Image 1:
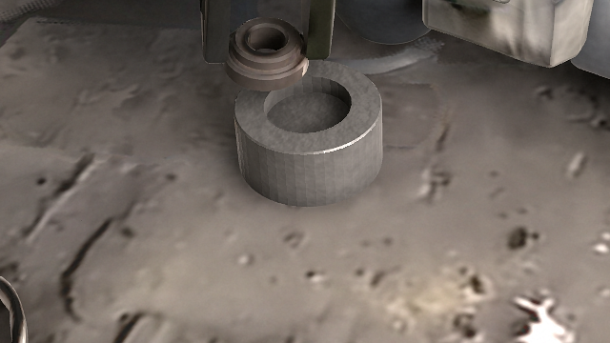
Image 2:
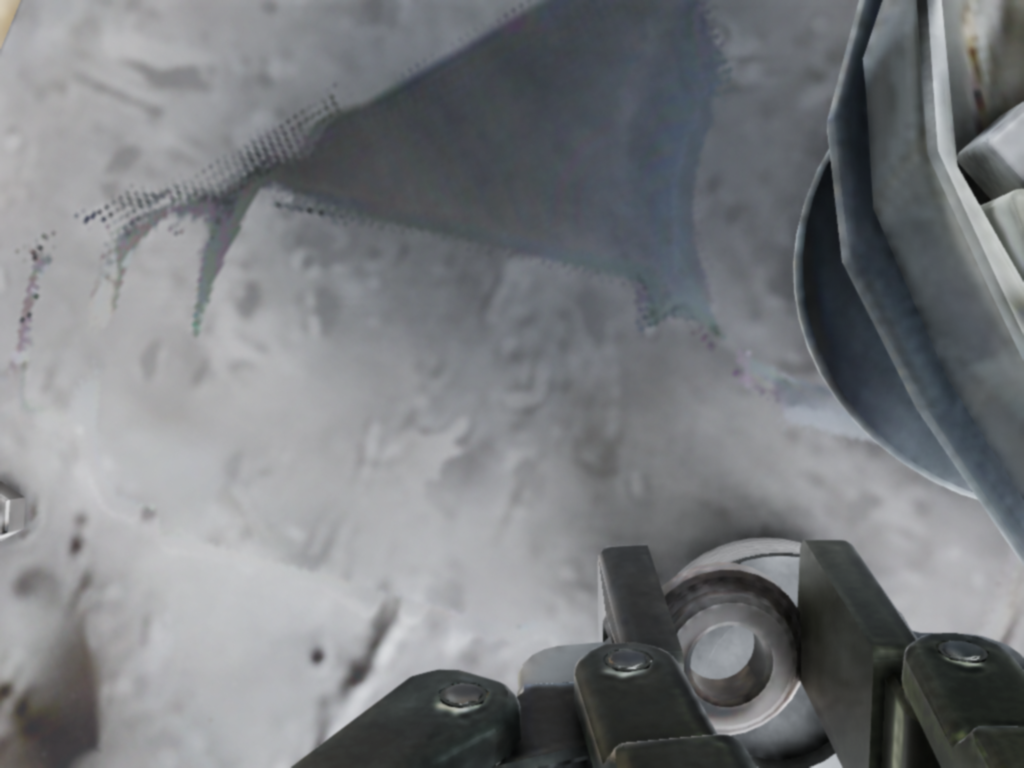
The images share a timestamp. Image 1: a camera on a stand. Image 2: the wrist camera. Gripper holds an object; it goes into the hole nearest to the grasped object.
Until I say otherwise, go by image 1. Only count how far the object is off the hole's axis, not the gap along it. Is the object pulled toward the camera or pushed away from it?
pushed
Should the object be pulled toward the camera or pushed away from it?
pulled
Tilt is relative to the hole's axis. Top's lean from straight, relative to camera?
5.6° toward the camera.
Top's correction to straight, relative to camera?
5.6° away from the camera.
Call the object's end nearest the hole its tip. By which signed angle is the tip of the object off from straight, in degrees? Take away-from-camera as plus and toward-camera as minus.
+5.6°
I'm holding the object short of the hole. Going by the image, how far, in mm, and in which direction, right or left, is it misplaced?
11.4 mm, left
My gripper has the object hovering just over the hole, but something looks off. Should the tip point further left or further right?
Further right.
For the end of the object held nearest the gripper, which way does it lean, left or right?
right
